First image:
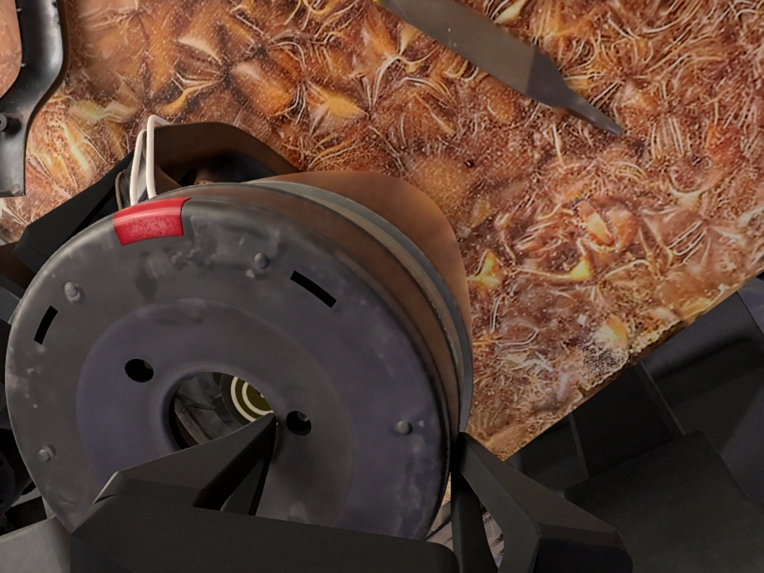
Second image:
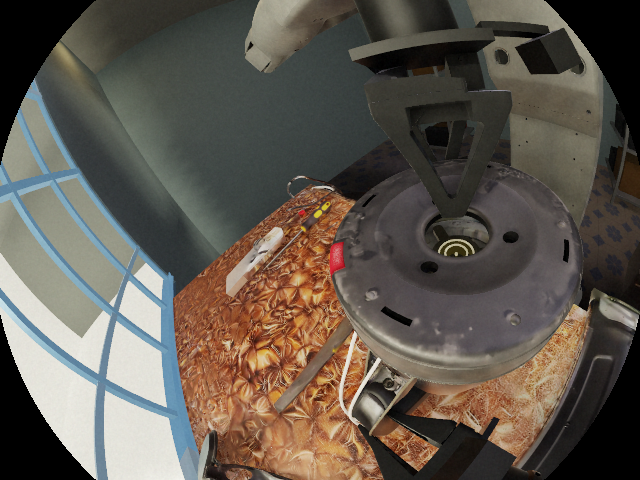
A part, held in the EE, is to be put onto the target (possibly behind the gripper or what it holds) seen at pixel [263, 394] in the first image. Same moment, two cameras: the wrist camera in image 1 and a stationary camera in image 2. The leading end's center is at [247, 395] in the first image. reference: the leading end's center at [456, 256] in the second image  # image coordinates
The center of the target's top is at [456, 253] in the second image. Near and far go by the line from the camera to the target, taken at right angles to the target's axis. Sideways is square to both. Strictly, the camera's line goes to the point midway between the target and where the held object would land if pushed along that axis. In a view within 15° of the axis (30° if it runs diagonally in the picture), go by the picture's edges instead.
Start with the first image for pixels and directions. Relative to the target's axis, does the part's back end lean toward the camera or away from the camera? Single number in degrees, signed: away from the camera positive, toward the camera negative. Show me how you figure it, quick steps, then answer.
Leading end at [247, 395]
20 mm back along its center line: [224, 423]
If it were straight, that would be at [223, 424]
The difference has a component of 0.4 px toward the camera
At about 2.48 px/mm, that's 0.4 / 2.48 = 0.2 mm
Its back end leans asin(0.2 / 20) = 1° that way, so its leading end points away from the camera
So: -1
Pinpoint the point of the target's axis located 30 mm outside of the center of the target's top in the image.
[228, 437]
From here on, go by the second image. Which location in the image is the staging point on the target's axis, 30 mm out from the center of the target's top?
[455, 218]
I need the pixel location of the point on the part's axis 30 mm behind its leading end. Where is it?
[456, 219]
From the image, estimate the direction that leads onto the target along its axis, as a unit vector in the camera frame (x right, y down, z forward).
[0.41, 0.70, 0.59]
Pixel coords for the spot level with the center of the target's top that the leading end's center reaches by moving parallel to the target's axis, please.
[456, 259]
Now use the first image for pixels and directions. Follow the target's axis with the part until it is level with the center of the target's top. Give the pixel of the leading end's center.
[251, 391]
